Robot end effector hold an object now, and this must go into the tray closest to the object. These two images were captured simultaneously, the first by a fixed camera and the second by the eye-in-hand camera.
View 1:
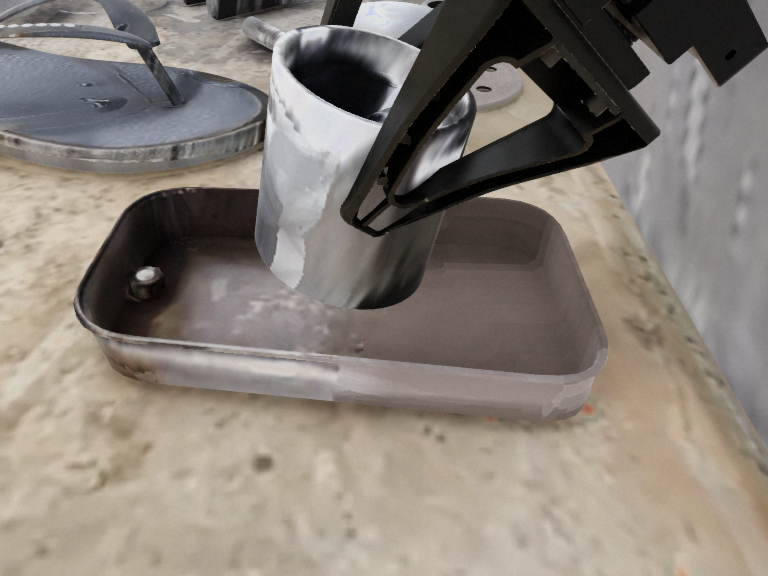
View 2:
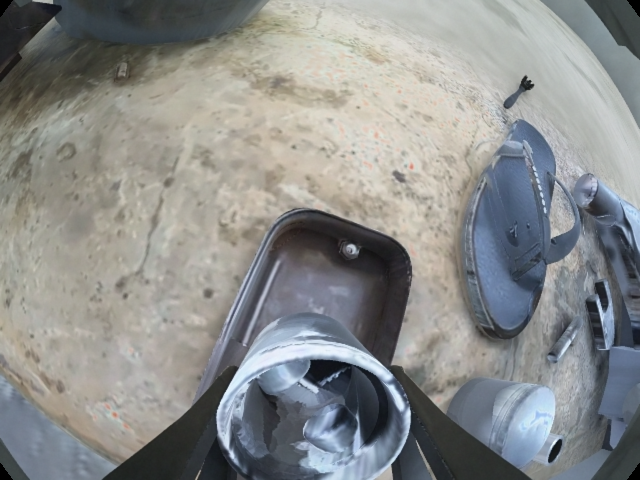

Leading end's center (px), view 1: (340, 249)
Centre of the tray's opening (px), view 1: (341, 265)
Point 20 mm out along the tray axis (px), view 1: (341, 216)
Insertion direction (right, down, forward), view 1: [-0.04, 0.77, 0.63]
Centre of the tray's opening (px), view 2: (301, 364)
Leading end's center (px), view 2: (303, 367)
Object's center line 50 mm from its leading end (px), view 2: (297, 423)
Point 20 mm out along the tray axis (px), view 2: (306, 373)
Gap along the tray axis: 6.7 mm
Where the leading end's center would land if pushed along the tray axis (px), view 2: (301, 364)
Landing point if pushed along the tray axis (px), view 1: (340, 265)

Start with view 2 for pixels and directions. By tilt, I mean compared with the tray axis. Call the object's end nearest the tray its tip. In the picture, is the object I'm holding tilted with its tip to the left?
No

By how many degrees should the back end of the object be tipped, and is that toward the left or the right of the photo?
8.7°, toward the right.

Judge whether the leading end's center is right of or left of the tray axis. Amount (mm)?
0.0 mm

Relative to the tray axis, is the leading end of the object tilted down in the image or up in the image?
Up

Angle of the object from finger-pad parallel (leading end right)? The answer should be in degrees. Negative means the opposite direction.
0.6

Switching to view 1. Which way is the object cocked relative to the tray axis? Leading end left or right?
Left

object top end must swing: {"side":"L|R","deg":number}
{"side":"L","deg":12.6}
